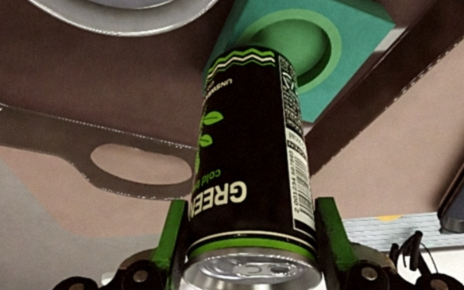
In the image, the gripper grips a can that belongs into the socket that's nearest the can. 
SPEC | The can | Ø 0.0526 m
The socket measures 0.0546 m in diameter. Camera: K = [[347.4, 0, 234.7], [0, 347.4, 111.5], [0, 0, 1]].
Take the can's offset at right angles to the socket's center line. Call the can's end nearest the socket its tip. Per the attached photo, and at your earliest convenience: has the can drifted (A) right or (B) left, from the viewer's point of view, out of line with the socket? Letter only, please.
B

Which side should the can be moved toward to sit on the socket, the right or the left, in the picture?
right

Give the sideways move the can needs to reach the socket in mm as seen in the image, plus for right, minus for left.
+22.6 mm

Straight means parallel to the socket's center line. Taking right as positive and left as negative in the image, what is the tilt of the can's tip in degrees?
5.6°

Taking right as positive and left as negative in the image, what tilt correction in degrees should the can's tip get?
-5.6°

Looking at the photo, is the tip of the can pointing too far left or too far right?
It's pointing too far right.
